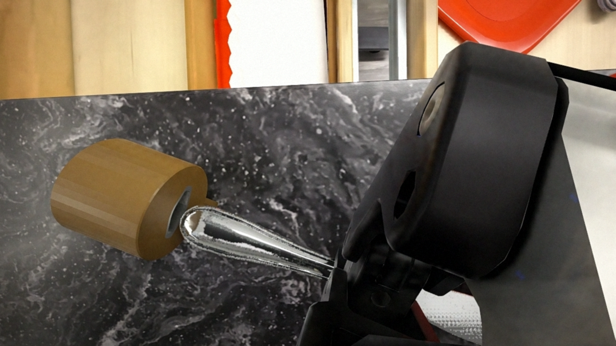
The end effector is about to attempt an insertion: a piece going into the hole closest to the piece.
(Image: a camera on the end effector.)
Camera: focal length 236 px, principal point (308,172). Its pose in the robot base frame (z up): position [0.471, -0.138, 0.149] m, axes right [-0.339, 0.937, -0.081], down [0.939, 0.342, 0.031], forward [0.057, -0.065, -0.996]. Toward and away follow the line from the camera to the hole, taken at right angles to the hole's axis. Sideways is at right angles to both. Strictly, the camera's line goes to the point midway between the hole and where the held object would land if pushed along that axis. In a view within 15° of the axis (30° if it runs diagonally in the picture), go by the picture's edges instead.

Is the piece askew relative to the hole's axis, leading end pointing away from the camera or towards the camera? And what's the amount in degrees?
Towards, 3 degrees
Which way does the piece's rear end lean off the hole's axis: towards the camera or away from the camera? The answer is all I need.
Away
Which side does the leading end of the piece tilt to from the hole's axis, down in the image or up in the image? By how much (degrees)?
Down, 2 degrees
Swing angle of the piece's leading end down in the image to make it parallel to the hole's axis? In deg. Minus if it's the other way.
-2
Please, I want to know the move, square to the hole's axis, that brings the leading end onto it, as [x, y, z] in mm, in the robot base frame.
[-2.9, 0.0, 0.8]
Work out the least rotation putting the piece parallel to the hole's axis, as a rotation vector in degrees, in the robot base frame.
[4, 0, -1]
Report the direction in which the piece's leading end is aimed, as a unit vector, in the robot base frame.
[0.02, -1.00, 0.07]
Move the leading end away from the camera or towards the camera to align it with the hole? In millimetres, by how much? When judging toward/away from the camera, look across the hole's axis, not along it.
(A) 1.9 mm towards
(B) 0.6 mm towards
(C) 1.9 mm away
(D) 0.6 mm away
A
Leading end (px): (181,218)
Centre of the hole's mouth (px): (179,211)
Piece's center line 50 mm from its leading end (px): (280,251)
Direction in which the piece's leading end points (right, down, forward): [-0.95, -0.32, 0.00]
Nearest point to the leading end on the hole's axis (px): (182,213)
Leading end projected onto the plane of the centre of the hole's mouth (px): (178,217)
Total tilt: 4 degrees
